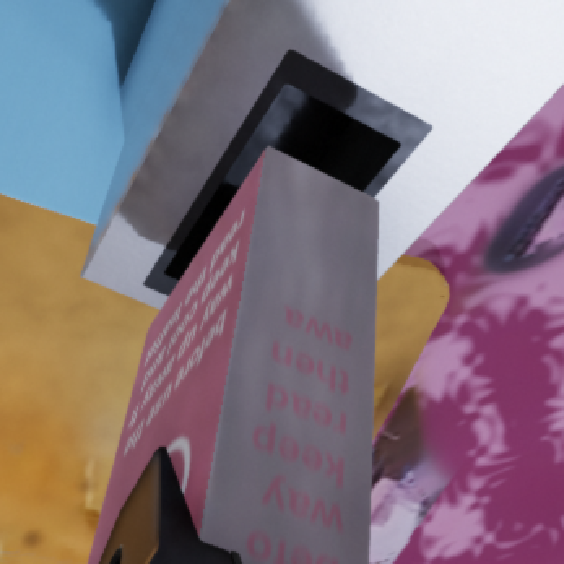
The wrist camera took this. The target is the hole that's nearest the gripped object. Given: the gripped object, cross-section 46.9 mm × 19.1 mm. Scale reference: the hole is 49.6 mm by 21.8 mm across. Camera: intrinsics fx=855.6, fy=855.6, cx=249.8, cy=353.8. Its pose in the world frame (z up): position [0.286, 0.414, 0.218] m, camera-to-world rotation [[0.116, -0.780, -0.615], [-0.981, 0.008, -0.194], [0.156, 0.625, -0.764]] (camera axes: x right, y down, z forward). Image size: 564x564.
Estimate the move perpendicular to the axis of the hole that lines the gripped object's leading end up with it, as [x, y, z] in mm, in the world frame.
[-2.2, -1.9, 0.0]

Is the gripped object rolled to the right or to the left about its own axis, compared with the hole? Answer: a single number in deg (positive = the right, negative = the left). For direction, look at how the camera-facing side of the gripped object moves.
0

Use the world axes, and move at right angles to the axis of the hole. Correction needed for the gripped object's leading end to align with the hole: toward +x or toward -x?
-x

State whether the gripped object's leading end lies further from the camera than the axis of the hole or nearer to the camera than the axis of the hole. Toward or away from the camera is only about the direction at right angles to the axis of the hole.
nearer

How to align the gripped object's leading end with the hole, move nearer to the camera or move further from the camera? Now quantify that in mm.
2.3 mm further

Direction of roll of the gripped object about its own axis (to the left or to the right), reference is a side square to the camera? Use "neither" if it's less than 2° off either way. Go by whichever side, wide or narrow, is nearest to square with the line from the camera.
right

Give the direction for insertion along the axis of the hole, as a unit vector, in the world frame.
[0.22, -0.23, -0.95]

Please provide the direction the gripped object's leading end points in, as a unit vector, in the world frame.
[0.21, -0.24, -0.95]

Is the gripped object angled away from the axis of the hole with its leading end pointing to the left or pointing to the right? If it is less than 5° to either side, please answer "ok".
ok

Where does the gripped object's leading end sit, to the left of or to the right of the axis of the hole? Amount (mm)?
1.8 mm left

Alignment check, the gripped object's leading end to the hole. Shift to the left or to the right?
right
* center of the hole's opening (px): [271, 214]
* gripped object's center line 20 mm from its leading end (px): [237, 362]
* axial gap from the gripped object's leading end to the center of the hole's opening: 16.8 mm
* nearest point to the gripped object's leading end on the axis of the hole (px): [262, 281]
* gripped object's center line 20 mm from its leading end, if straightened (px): [238, 363]
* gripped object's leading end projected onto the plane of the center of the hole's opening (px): [262, 203]
